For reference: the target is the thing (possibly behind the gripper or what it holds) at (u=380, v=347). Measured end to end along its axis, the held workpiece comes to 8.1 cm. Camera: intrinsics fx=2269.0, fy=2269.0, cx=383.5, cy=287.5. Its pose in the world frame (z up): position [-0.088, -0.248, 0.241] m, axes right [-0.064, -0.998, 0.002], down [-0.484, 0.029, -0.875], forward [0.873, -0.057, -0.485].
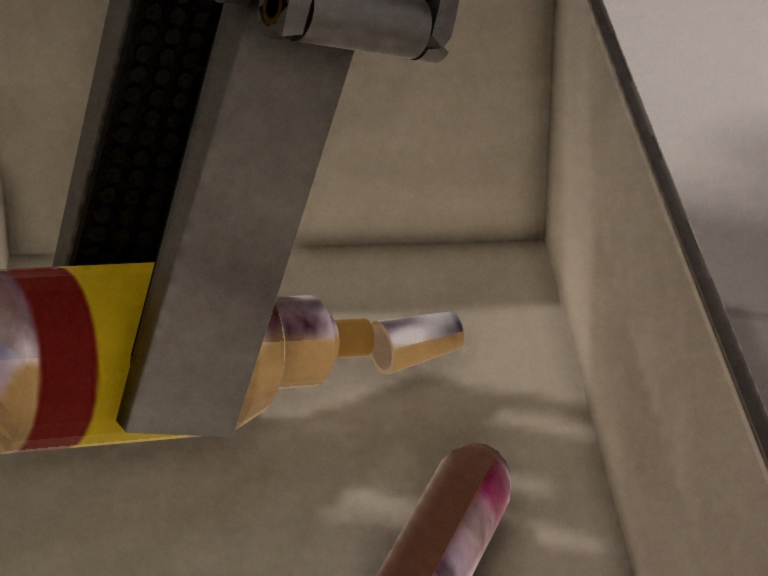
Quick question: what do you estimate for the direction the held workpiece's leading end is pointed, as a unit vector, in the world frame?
[0.42, -0.89, -0.21]

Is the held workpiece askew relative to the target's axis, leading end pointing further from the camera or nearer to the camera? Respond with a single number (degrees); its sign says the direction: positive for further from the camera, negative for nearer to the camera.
6

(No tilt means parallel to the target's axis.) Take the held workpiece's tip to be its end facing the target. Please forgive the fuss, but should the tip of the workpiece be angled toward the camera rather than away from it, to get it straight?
Yes

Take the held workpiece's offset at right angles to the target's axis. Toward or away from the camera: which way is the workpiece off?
Away from the camera

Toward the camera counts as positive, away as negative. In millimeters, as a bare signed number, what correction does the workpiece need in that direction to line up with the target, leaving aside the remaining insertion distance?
4

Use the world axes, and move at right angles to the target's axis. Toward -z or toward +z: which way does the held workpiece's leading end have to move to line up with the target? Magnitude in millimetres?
0 mm

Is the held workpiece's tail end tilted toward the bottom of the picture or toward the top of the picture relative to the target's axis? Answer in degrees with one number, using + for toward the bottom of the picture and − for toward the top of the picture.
-8

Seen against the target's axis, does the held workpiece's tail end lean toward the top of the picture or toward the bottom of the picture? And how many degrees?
Up, 8°

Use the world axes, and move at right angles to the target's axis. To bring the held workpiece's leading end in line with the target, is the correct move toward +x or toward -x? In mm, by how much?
-x, 5 mm

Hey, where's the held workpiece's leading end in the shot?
x=364, y=337

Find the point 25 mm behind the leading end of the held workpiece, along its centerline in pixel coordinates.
x=251, y=344

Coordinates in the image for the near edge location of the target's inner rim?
x=390, y=345

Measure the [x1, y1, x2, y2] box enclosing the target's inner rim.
[370, 325, 391, 369]

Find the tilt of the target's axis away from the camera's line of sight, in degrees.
65°

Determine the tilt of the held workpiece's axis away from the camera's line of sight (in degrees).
60°

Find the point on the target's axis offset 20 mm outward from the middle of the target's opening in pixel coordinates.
x=287, y=369

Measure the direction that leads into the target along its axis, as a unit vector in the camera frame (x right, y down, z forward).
[0.88, -0.20, 0.43]

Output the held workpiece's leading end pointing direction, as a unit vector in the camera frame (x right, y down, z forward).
[0.86, -0.05, 0.51]

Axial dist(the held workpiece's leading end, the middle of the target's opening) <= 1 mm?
Yes

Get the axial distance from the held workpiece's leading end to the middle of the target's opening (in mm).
1 mm

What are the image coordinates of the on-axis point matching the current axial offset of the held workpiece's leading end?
x=377, y=348

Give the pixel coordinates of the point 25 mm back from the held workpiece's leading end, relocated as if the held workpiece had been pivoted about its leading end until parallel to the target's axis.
x=248, y=364

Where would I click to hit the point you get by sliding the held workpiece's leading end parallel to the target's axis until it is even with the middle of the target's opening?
x=368, y=336

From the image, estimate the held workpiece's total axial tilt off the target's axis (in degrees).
10°
